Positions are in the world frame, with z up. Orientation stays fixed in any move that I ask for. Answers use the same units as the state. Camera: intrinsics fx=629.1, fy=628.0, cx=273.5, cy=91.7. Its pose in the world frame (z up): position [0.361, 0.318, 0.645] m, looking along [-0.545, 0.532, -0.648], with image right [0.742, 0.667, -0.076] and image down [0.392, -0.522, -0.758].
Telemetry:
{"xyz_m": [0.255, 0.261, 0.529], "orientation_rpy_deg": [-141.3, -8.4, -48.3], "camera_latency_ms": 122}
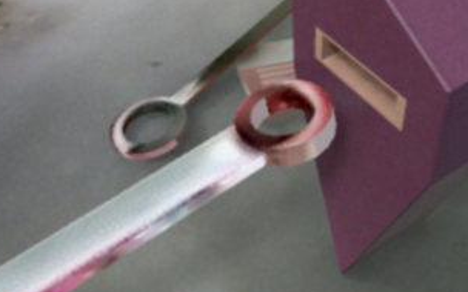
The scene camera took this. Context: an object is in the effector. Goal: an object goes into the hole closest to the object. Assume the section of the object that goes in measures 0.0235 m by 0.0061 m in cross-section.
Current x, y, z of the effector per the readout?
[0.255, 0.261, 0.529]
